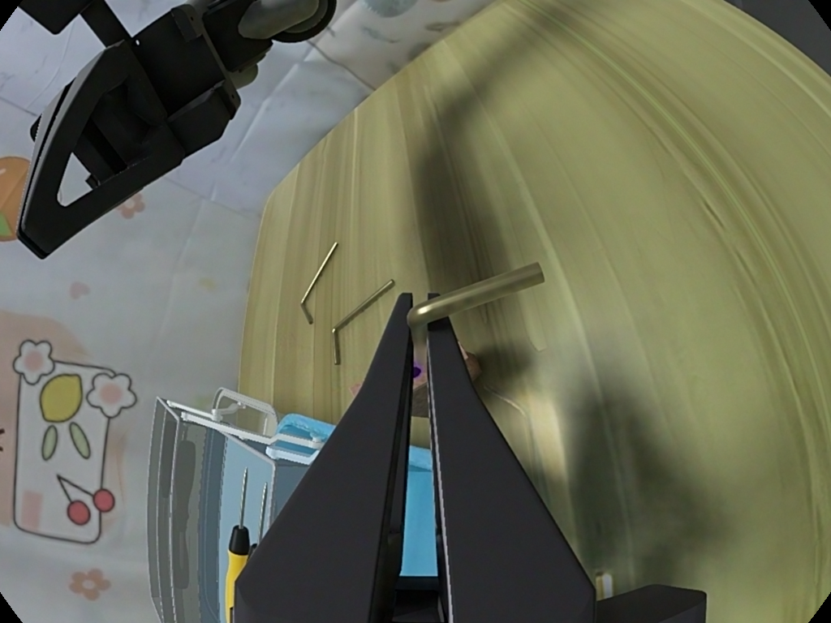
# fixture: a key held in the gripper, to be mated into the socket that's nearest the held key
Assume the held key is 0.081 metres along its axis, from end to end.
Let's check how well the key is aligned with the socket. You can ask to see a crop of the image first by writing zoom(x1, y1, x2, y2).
zoom(360, 310, 460, 410)
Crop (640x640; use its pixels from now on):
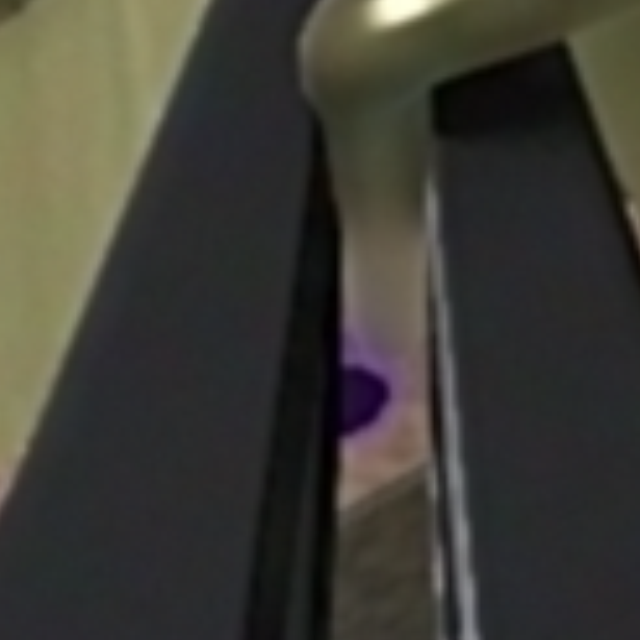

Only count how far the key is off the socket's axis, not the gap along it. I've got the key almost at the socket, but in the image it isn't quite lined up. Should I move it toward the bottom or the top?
bottom

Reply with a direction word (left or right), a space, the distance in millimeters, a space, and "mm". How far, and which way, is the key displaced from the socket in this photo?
right 3.6 mm

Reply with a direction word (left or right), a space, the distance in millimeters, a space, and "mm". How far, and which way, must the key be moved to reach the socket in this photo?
left 3.6 mm

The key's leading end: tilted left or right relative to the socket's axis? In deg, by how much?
1° left

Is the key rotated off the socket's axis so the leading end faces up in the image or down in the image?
down

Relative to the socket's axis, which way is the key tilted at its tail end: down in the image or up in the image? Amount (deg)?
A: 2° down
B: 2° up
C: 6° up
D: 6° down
B

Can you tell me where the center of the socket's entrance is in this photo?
(335, 384)

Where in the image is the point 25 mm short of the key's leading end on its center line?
(388, 261)

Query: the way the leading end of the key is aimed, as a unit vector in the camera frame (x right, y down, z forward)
[0.02, 0.28, 0.96]

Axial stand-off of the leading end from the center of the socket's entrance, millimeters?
Hard to tell from nearly end-on: probably 0 to 10 mm. A side view would help.

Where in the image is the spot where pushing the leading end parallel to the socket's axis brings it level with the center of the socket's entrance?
(391, 331)

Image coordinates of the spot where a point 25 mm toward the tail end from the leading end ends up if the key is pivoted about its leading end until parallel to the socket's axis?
(383, 280)
